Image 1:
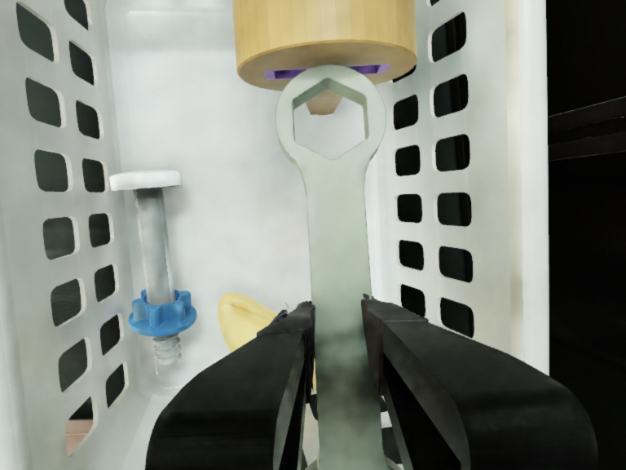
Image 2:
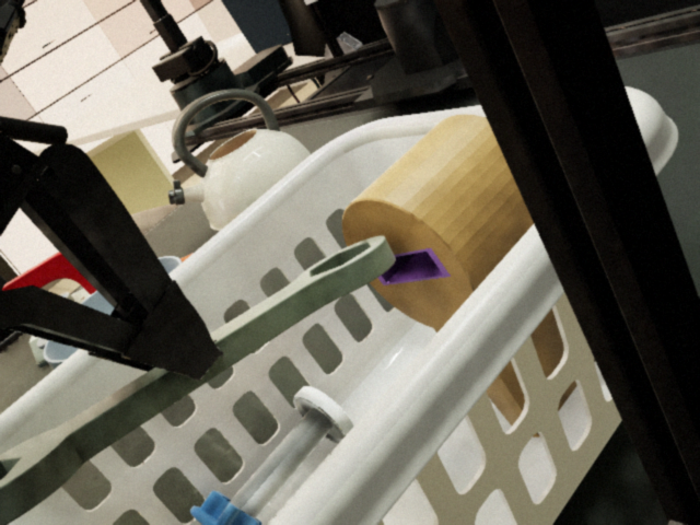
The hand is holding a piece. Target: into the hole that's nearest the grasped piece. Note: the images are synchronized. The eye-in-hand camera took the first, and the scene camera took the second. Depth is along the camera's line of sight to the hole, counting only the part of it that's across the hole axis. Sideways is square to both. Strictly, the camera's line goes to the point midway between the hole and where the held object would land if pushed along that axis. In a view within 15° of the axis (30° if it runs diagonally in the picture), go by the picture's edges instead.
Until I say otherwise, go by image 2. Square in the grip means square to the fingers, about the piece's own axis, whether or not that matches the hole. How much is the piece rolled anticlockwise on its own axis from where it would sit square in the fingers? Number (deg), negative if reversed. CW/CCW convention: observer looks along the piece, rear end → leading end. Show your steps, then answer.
Across its leading end, its midline runs from [376, 236] to [387, 258]
Square in the fingers, that would run from [376, 236] to [387, 258]
So it's rolled about 0°
=> 0
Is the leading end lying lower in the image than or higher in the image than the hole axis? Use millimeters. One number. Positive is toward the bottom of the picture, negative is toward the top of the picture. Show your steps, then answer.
Leading end at [381, 247], hole at [405, 268]
Gap along the axis ≈ 2.8 mm
Pushed straight in, it lands at [386, 242]
Its miss has a component of 31.5 px toward the top of the picture
Scale that way ≈ 2.61 px/mm
Offset = 31.5 / 2.61 = 12.1 mm
=> -12.1
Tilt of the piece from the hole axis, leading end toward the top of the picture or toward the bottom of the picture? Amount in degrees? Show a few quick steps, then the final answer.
Leading end at [381, 247]
50 mm back along its center line: [277, 312]
If it were straight, that would be at [292, 334]
The difference has a component of 25.5 px toward the top of the picture
At about 2.86 px/mm, that's 25.5 / 2.86 = 8.9 mm
Its rear end leans asin(8.9 / 50) = 10° that way, so its leading end points toward the bottom of the picture
=> Down, 10°
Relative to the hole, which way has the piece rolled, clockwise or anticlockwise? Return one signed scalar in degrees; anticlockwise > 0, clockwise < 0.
-1
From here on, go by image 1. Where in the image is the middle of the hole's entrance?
[326, 72]
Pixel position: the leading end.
[327, 70]
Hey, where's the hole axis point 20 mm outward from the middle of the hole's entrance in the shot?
[329, 127]
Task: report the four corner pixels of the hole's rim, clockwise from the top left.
[273, 70], [381, 64], [376, 73], [275, 79]
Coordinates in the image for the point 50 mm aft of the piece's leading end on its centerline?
[335, 215]
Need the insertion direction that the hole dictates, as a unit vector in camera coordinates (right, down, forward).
[-0.05, -0.99, -0.09]
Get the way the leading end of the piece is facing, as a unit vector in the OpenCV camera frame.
[-0.05, -0.99, 0.09]
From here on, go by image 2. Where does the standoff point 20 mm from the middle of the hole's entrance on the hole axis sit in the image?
[372, 301]
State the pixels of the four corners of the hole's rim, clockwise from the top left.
[371, 261], [426, 251], [443, 275], [386, 282]
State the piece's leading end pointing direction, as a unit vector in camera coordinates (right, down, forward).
[0.75, -0.47, 0.48]
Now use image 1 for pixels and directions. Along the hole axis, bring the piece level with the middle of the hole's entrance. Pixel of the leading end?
[326, 62]
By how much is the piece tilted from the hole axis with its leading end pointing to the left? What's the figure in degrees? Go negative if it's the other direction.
0
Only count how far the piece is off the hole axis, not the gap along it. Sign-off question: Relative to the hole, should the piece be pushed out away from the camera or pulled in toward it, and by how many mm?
Out away from the camera, 12.6 mm
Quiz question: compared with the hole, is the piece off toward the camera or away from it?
Toward it
